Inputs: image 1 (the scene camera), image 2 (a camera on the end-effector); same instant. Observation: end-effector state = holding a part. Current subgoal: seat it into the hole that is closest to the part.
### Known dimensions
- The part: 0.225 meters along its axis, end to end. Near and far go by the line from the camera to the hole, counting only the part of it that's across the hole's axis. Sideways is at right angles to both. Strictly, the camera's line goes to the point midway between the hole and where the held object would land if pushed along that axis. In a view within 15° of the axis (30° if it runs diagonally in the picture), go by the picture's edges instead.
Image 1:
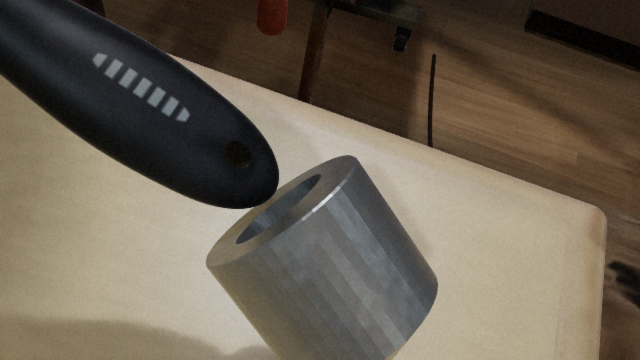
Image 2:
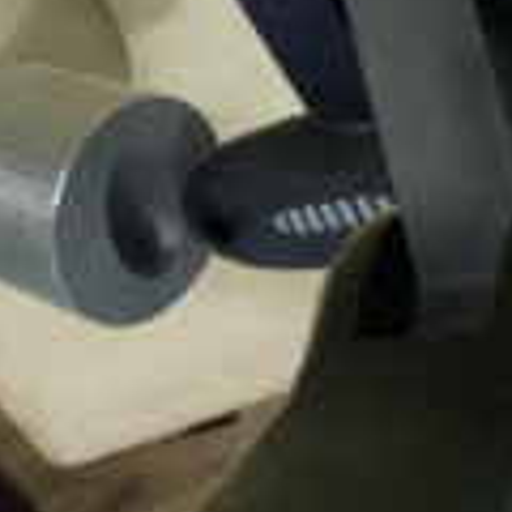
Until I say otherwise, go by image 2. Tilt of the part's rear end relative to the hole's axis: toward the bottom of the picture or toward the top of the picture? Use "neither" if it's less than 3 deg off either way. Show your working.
Leading end at (187, 218)
30 mm back along its center line: (308, 195)
If it were straight, that would be at (313, 255)
The difference has a component of 56.6 px toward the top of the picture
At about 5.68 px/mm, that's 56.6 / 5.68 = 10.0 mm
Its rear end leans asin(10.0 / 30) = 19° that way, so its leading end points toward the bottom of the picture
Answer: Up
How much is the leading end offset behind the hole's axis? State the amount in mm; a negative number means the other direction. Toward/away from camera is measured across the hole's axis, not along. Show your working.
Image 2: leading end at (187, 218), hole at (145, 213)
Image 1: leading end at (274, 192), hole at (279, 207)
Let g be the gap along the axis, d the offset away from image 2's camera, and s the offset downward in image 2
s ≈ -1.5 mm
In image 2 it looks 7.9 mm out along the axis: 0.74 g + 0.68 d = 7.9
In image 1 it looks 4.0 mm out along the axis: 0.98 g + 0.2 d - 0.06 s = 4.0
Solving: g = 2.1 mm, d = 9.4 mm
Answer: 9.4
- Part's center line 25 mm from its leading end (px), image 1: (193, 139)
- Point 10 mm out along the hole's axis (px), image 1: (256, 175)
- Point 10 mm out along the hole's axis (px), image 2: (184, 226)
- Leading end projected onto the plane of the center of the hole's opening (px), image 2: (179, 215)
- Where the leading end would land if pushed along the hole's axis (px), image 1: (279, 198)
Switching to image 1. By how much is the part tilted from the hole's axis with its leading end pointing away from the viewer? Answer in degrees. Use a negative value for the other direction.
2
